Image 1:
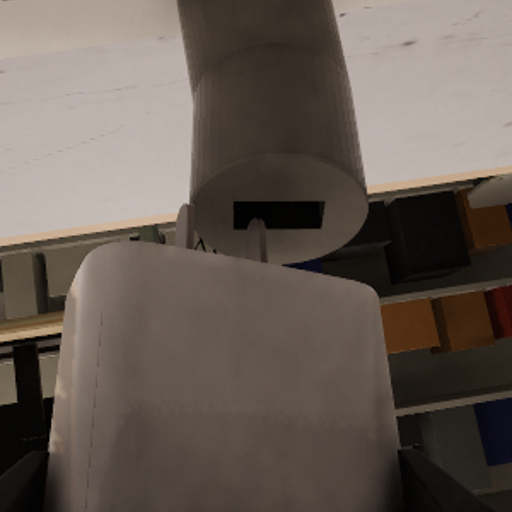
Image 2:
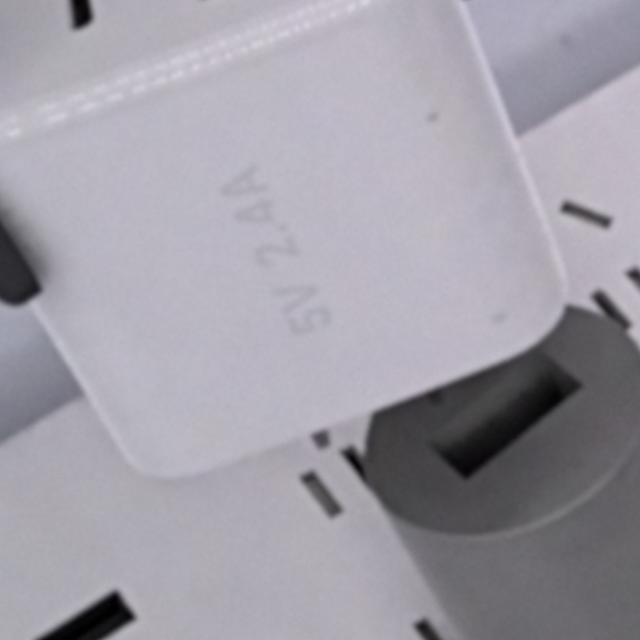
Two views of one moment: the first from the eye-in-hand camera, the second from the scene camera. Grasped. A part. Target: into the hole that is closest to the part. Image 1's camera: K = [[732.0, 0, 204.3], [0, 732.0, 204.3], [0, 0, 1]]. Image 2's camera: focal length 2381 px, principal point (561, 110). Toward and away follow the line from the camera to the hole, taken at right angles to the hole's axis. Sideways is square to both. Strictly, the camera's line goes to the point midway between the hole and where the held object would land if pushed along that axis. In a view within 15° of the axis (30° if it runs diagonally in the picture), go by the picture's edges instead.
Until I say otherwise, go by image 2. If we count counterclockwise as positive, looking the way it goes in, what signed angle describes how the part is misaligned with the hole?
-23°
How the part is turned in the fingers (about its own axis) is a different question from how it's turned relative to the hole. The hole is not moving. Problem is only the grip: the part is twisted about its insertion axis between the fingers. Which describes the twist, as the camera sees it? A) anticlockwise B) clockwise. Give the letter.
B
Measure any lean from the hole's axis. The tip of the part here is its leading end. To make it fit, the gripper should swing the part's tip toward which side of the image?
Right
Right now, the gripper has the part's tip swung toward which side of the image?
Left
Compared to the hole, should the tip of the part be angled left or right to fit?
Right.
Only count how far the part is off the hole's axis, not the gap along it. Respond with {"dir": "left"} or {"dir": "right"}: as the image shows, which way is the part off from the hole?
{"dir": "left"}
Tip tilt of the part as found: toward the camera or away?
As found, the tip is tilted 4° away from the camera.
